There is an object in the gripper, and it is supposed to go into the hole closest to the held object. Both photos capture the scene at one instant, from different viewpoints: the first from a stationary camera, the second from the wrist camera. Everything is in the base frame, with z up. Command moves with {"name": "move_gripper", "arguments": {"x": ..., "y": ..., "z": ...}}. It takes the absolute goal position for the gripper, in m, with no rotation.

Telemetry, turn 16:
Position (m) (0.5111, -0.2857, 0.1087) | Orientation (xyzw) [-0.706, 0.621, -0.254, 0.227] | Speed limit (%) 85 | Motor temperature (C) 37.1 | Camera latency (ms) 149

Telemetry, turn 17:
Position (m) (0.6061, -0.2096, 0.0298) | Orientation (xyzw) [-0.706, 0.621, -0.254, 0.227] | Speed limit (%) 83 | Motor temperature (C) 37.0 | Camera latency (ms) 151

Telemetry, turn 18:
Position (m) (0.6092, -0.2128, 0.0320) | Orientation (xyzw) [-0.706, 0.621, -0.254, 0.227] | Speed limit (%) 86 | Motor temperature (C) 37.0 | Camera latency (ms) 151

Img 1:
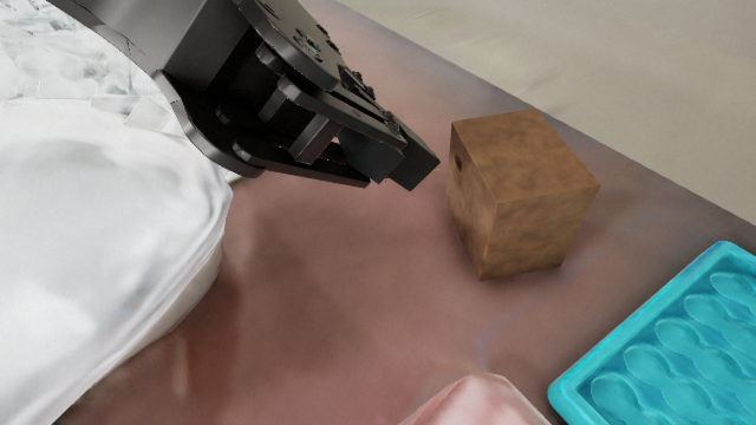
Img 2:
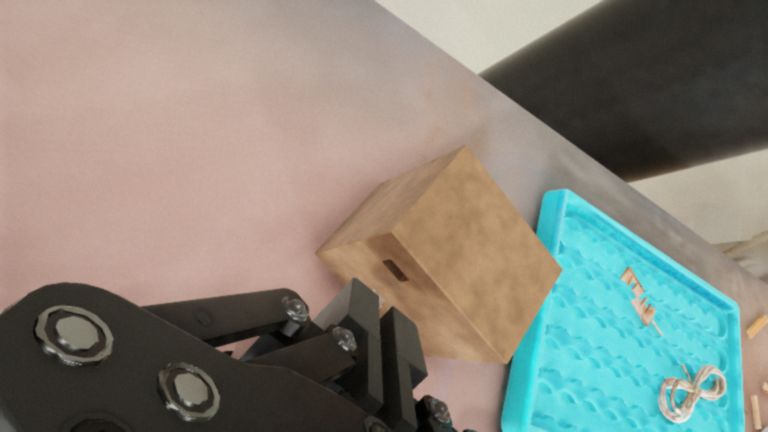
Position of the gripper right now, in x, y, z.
(0.6092, -0.2128, 0.0320)
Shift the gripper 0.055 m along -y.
{"name": "move_gripper", "arguments": {"x": 0.6092, "y": -0.2678, "z": 0.0320}}
